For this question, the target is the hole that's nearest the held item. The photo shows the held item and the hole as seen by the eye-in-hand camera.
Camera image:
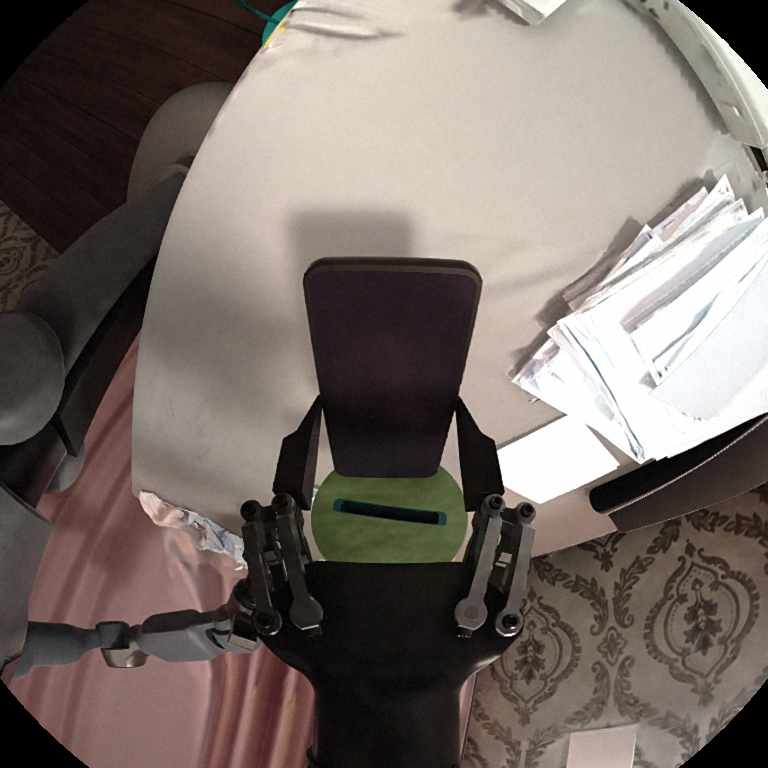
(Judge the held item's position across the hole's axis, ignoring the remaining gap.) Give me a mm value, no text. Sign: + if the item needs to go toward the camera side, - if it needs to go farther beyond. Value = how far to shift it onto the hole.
20.2
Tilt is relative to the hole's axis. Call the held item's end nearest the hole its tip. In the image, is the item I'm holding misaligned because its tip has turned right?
No
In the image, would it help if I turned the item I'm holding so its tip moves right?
Yes
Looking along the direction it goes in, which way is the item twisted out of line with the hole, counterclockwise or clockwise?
It's twisted 9° counterclockwise out of line.
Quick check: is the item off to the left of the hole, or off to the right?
It's off to the left.
